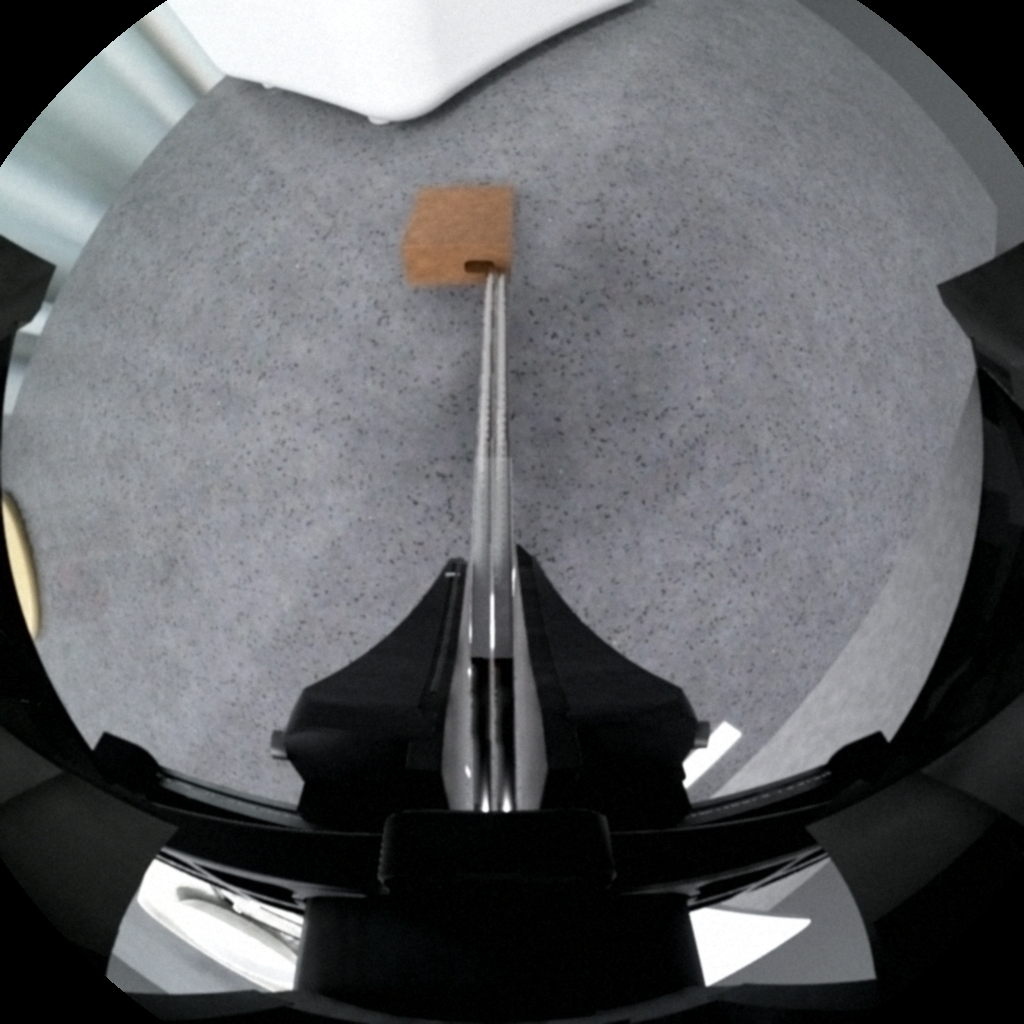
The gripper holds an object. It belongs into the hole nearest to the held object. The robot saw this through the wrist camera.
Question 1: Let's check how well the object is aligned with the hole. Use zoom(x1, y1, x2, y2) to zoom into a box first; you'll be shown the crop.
zoom(450, 230, 550, 330)
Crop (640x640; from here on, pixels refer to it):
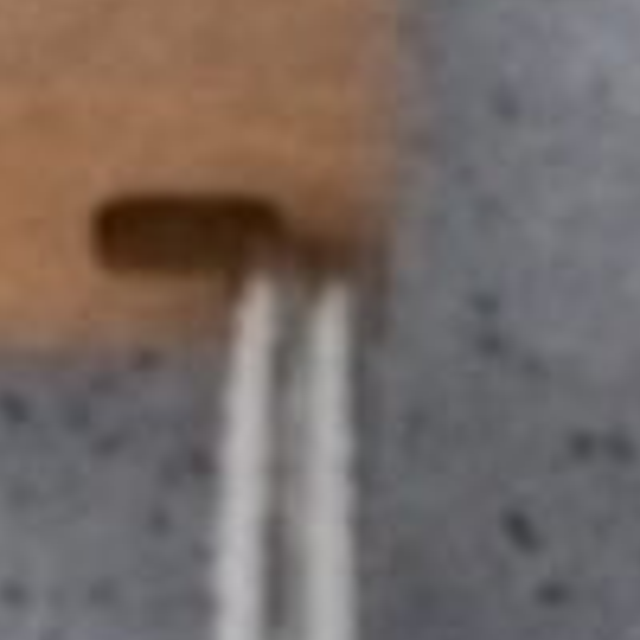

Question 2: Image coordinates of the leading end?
[299, 250]

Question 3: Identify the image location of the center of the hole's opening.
[188, 236]

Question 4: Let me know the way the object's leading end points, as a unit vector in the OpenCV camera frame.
[0.00, -0.98, 0.18]

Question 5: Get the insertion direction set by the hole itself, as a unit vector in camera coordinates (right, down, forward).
[0.01, -0.95, 0.32]

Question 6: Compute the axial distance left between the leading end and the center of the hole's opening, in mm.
1.6 mm

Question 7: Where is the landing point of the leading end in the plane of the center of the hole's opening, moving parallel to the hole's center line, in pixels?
[300, 234]

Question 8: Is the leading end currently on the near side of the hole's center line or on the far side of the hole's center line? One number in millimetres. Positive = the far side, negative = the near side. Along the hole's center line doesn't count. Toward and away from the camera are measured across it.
-0.7

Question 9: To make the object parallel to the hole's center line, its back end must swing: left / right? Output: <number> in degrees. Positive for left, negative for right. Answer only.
1.5

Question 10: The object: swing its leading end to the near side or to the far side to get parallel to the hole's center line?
far side

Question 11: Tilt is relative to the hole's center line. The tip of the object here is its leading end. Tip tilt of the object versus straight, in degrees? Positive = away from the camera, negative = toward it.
-8.6°

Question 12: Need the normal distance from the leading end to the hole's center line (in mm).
6.7 mm
